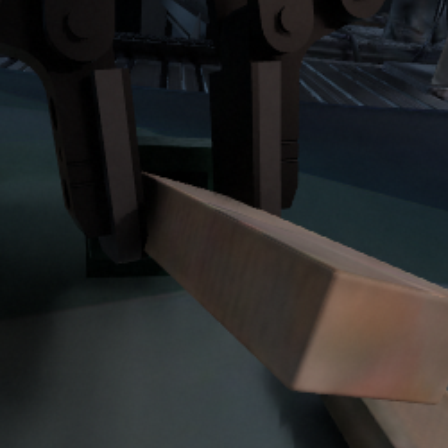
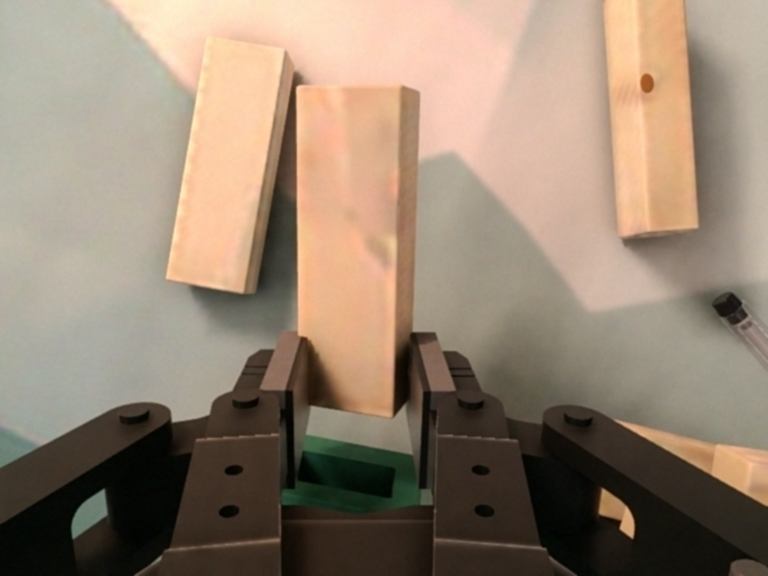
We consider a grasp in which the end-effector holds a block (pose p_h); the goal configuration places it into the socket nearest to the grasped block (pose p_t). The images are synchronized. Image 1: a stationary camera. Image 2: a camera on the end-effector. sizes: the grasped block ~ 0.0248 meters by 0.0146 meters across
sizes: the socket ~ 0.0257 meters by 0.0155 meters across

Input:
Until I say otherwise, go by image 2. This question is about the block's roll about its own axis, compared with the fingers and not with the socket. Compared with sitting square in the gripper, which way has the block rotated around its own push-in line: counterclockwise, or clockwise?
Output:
It has rotated clockwise, by 21 degrees.
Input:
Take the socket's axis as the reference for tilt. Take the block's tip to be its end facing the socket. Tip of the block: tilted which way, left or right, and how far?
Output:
8° to the right
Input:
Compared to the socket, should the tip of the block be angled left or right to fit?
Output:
Left.
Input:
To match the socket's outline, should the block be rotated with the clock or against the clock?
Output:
against
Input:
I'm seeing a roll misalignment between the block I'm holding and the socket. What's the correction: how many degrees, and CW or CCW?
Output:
15° CCW
